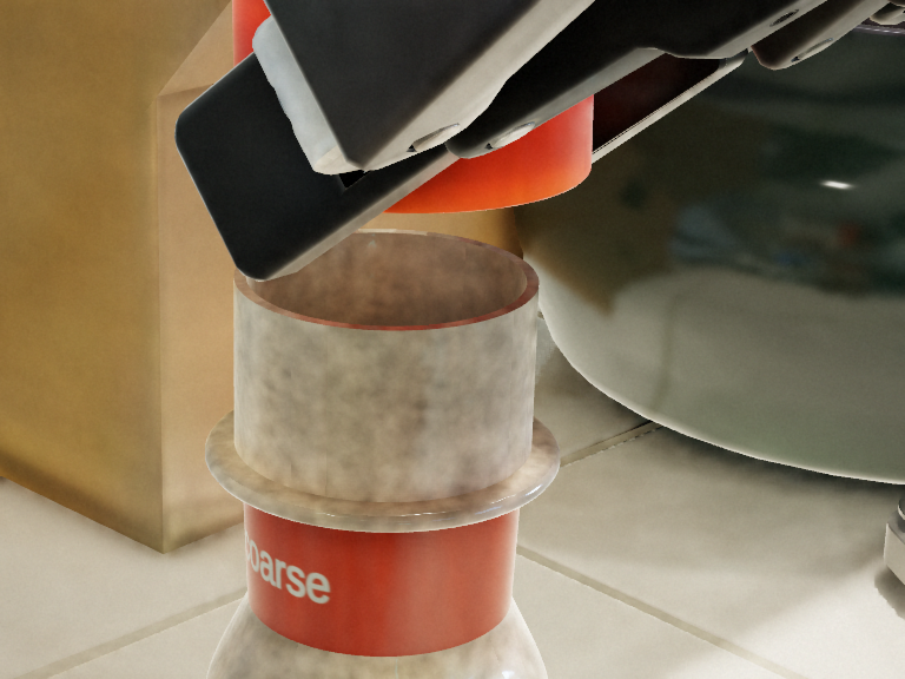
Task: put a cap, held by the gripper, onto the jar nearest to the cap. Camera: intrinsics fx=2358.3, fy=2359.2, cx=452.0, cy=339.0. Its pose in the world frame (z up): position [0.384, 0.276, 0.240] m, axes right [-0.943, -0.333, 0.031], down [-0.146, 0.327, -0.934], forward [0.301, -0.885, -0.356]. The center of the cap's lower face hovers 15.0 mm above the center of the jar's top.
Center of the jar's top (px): (386, 276)
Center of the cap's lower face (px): (413, 165)
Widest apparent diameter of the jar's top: 307 px
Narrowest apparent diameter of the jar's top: 102 px
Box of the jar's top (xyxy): [233, 228, 540, 330]
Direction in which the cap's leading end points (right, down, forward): [-0.01, 0.94, 0.33]
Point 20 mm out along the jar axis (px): (390, 119)
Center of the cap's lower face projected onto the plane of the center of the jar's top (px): (410, 284)
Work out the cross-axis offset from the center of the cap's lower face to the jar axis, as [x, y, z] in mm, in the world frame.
[3.6, -1.3, 0.0]
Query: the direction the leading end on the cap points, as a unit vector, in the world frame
[-0.03, 0.02, -1.00]
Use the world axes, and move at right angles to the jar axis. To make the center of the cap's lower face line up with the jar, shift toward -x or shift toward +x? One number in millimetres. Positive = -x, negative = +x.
-3.6
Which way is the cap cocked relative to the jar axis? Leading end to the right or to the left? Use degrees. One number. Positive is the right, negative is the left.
1
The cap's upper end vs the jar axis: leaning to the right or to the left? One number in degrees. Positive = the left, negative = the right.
1
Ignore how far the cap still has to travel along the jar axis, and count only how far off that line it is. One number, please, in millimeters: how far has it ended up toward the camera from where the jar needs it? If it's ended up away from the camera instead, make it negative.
+2.4 mm
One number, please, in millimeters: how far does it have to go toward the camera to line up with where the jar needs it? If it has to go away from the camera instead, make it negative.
-2.4 mm
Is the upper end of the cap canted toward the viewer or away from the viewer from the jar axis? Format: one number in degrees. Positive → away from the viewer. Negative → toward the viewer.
2
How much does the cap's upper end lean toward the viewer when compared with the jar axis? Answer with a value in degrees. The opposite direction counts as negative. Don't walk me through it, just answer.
-2
